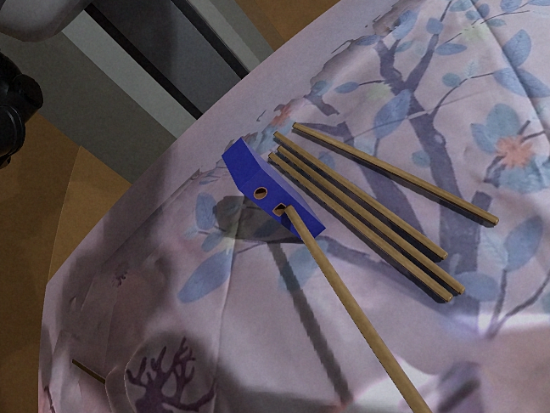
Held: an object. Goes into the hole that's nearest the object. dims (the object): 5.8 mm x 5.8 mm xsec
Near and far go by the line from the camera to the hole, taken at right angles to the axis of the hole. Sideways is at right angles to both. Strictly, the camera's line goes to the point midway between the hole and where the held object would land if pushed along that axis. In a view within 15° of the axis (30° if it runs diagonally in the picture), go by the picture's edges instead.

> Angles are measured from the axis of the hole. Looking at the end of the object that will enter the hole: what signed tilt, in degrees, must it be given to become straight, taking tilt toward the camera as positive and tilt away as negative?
4°
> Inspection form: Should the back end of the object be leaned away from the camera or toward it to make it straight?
The back end should be leaned 4° away from the camera.
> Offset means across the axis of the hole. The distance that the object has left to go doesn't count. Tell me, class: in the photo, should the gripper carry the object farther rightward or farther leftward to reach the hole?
It should carry it farther leftward.
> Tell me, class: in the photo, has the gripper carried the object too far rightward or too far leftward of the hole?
It has carried it too far rightward.
